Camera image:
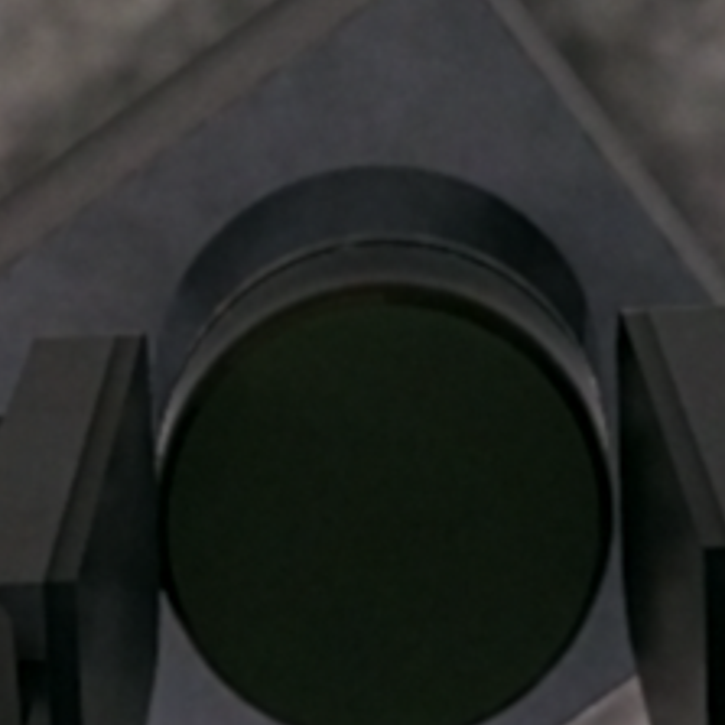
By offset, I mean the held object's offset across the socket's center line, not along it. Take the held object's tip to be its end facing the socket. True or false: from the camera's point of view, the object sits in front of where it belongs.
True
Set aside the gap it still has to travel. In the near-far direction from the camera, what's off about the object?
It's too near the camera.
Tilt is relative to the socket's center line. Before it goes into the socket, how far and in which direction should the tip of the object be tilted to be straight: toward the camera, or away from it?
11° toward the camera
